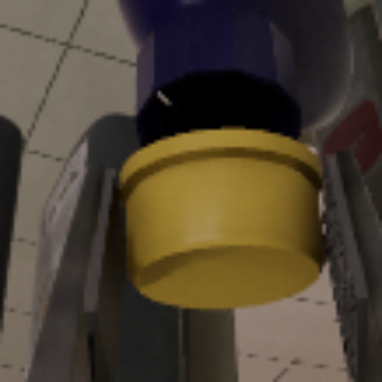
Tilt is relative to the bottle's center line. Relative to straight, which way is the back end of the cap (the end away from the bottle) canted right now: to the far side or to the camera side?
Far side
